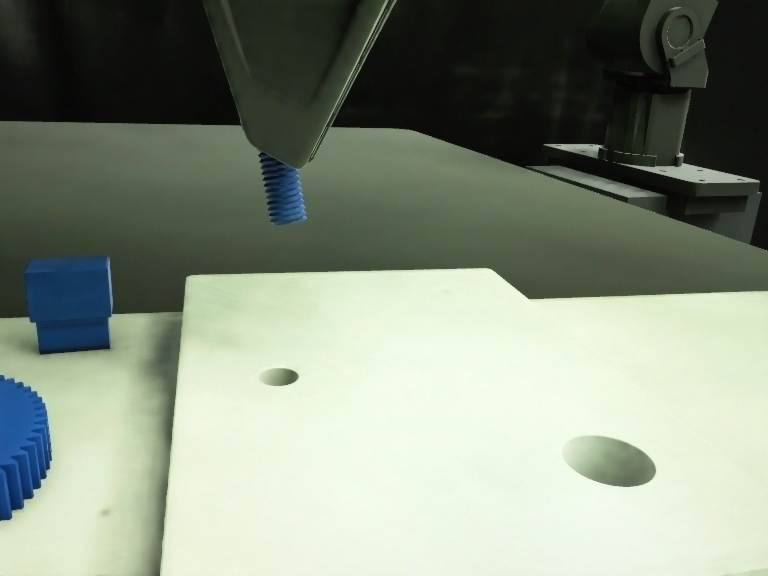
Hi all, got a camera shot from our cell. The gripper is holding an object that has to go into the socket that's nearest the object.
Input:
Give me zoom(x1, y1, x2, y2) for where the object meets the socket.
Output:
zoom(120, 150, 440, 470)
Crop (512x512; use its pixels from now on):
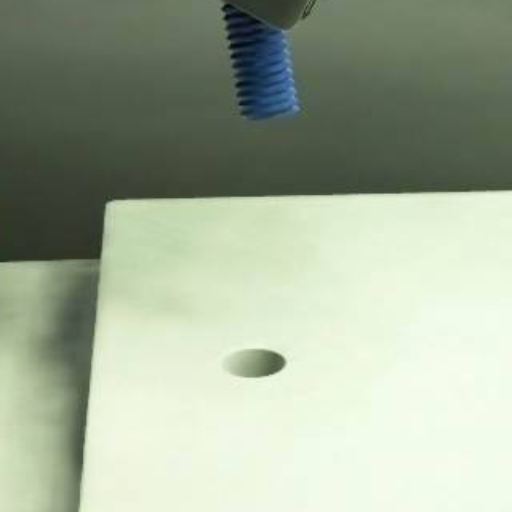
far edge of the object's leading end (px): (270, 108)
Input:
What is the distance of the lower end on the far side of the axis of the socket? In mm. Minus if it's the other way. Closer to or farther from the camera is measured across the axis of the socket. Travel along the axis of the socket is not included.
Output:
3.3
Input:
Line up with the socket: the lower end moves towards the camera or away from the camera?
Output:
towards
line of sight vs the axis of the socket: 63 degrees
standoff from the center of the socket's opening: 35.7 mm
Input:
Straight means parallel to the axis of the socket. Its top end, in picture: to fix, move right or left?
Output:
right
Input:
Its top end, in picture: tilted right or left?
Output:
left
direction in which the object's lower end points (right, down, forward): [0.13, 0.95, 0.29]
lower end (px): (269, 113)
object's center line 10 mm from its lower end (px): (257, 40)
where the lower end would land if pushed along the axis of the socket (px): (267, 351)
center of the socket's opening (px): (253, 362)
